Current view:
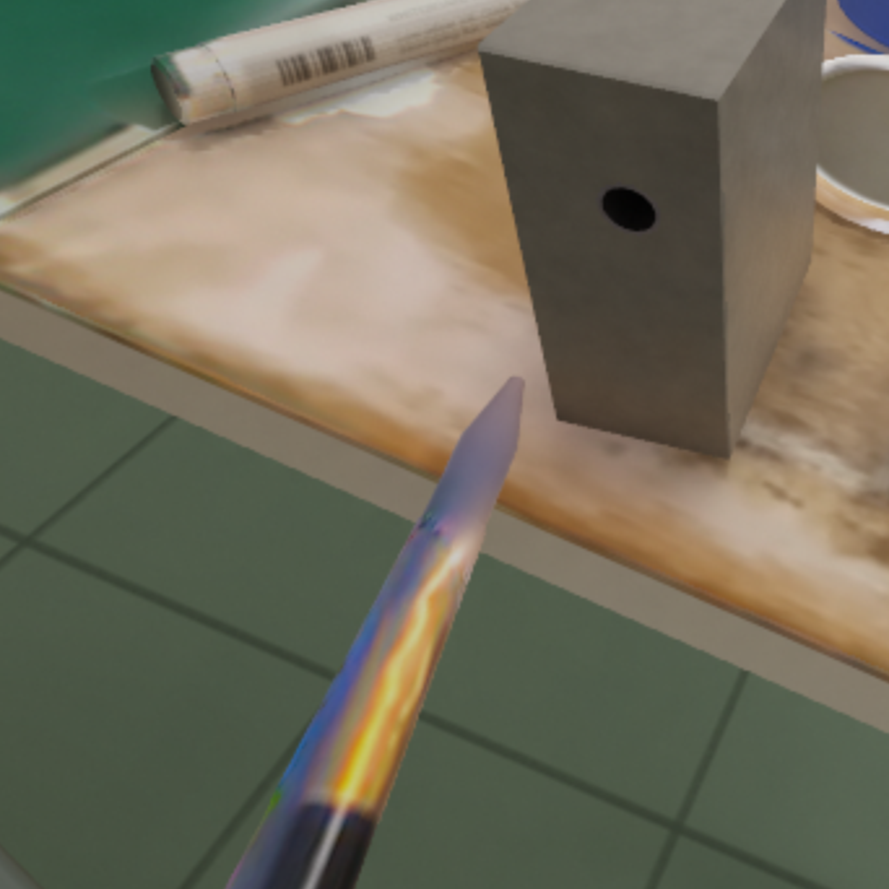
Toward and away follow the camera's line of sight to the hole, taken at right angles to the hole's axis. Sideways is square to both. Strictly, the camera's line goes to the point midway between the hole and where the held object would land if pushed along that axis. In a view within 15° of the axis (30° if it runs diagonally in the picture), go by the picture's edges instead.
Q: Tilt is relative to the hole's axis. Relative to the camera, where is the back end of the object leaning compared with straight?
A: Toward the camera
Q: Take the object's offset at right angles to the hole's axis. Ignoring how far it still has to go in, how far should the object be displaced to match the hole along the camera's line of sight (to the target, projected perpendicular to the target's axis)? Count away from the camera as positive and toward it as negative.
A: -8 mm
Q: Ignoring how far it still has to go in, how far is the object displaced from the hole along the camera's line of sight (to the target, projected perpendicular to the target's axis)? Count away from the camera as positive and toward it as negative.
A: +8 mm
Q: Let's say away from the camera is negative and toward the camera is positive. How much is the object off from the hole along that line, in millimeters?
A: -8 mm
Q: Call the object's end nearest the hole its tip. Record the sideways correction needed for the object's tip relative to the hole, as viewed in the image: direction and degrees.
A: Right, 9°
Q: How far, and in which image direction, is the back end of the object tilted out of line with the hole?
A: 9° to the right
